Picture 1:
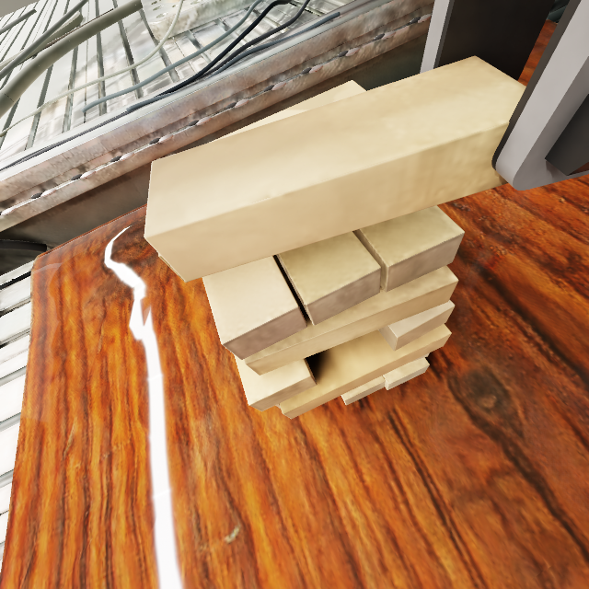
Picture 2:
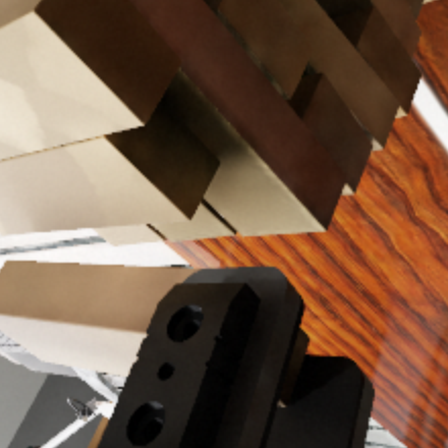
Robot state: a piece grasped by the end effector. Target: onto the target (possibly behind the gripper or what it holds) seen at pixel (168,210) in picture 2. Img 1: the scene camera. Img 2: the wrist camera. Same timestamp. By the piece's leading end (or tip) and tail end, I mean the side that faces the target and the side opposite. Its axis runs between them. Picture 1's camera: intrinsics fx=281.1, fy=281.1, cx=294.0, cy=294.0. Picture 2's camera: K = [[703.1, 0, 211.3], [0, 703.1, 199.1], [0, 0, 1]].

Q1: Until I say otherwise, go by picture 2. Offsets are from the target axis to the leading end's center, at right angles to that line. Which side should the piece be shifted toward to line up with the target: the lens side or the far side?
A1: the far side
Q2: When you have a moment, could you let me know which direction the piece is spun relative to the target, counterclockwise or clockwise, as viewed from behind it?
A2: Clockwise
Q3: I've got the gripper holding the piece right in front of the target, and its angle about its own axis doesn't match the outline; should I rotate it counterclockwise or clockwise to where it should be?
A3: Rotate it 5° counterclockwise.
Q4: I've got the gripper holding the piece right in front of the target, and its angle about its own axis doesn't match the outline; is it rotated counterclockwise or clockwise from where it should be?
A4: It's rotated 5° clockwise from where it should be.
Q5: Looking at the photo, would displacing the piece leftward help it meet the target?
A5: Yes
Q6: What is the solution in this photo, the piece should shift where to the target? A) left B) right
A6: A
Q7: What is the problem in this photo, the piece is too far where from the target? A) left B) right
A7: B
